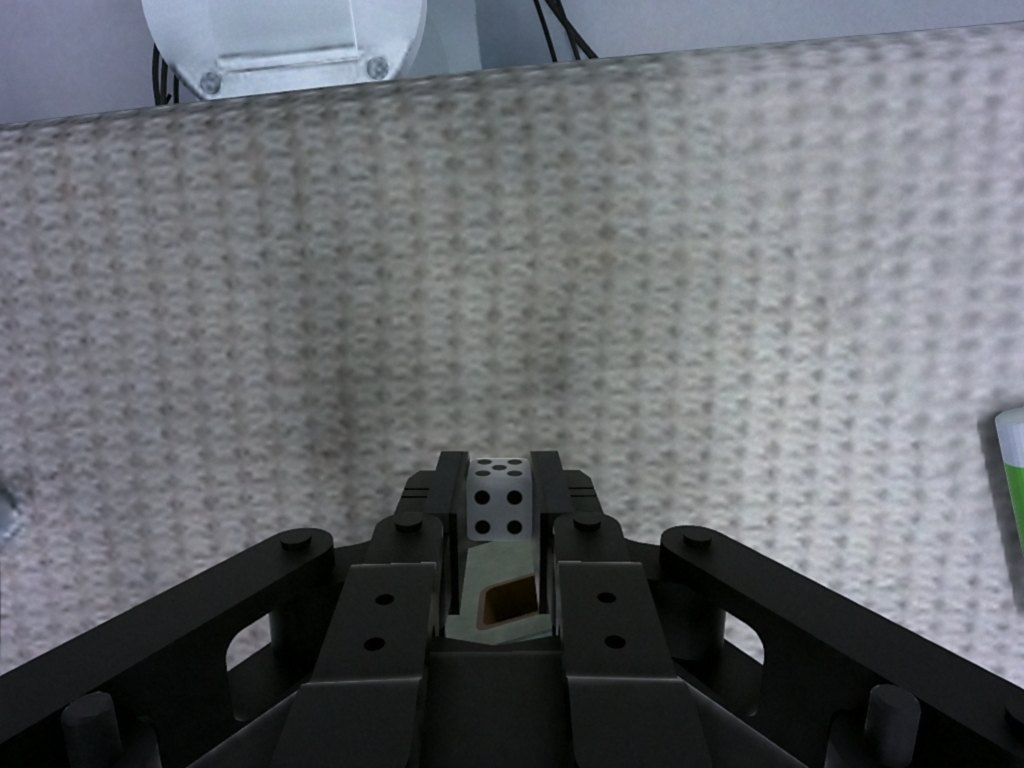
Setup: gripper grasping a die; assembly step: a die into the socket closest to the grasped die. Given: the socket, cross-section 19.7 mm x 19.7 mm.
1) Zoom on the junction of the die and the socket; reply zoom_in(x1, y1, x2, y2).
zoom_in(330, 410, 650, 730)
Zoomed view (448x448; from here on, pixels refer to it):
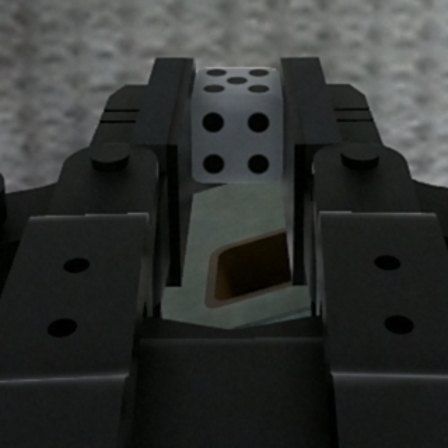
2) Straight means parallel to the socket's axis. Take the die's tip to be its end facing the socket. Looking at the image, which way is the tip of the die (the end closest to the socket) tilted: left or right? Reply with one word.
left
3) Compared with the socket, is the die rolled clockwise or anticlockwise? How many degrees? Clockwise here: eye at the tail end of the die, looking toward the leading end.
Clockwise, 1°
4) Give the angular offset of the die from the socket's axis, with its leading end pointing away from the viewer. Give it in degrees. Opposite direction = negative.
8
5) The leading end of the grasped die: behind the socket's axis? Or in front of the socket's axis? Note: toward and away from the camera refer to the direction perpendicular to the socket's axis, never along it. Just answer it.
In front
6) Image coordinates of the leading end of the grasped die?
(237, 165)
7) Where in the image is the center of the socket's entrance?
(265, 261)
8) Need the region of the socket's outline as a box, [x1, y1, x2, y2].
[213, 223, 319, 303]
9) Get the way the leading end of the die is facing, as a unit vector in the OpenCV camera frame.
[0.00, 0.97, 0.24]
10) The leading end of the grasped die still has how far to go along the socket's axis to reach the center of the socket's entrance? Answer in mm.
22.7 mm
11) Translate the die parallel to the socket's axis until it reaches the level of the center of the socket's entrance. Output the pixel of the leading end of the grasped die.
(276, 280)
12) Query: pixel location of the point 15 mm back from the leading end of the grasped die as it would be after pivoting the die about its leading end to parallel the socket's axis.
(211, 86)
